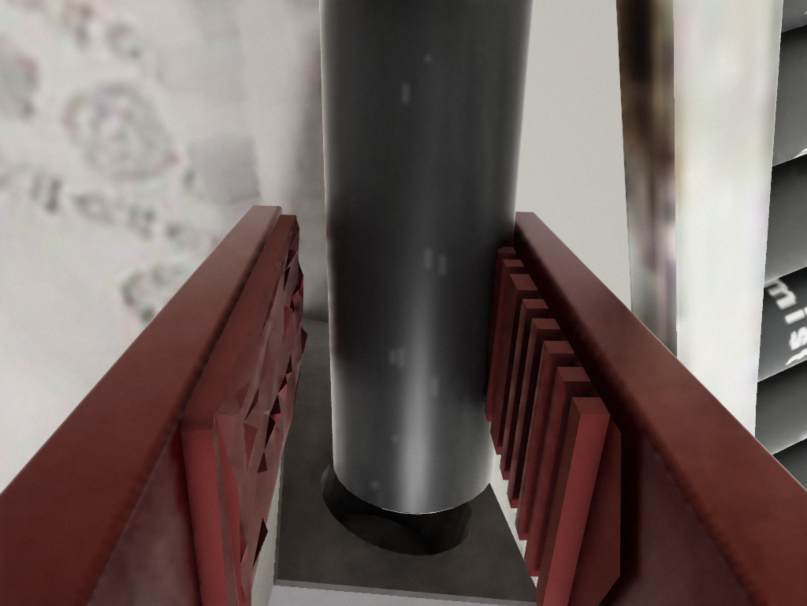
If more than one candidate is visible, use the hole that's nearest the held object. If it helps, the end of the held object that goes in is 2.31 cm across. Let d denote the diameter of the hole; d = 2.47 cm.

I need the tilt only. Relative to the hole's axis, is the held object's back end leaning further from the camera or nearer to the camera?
nearer
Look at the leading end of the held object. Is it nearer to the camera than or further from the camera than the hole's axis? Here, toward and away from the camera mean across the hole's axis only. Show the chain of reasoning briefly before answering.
Leading end at [413, 466], hole at [397, 496]
Gap along the axis ≈ 9.4 mm
Pushed straight in, it lands at [396, 518]
Its miss has a component of 21.2 px nearer to the camera
Scale that way ≈ 4.05 px/mm
Offset = 21.2 / 4.05 = 5.2 mm
Answer: nearer
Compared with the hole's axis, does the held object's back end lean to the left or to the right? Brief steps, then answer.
Leading end at [413, 466]
50 mm back along its center line: [424, 105]
If it were straight, that would be at [527, 120]
The difference has a component of 100.1 px to the left
At about 8.49 px/mm, that's 100.1 / 8.49 = 11.8 mm
Its back end leans asin(11.8 / 50) = 14° that way, so its leading end points to the right
Answer: left
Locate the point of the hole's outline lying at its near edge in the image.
[380, 547]
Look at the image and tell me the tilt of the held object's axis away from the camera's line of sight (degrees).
54
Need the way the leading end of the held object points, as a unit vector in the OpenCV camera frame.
[-0.02, 0.93, 0.36]
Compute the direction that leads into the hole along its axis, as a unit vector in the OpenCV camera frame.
[-0.26, 0.91, 0.32]
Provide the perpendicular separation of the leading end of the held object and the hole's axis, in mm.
5.3
